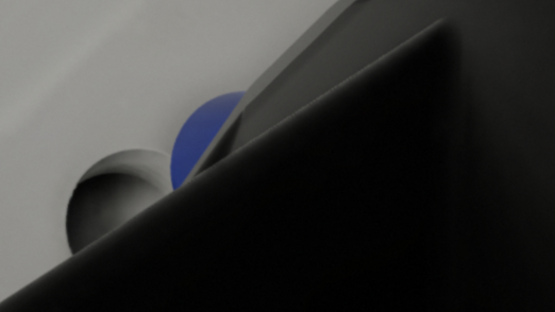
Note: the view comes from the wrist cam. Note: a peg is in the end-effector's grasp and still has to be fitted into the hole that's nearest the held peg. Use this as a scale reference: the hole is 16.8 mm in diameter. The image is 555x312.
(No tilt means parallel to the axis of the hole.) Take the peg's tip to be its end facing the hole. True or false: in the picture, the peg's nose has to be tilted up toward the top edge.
False
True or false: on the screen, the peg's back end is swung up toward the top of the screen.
False
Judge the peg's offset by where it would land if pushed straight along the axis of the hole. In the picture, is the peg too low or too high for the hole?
It's too high in the picture.
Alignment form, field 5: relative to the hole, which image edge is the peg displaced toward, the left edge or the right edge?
Right edge
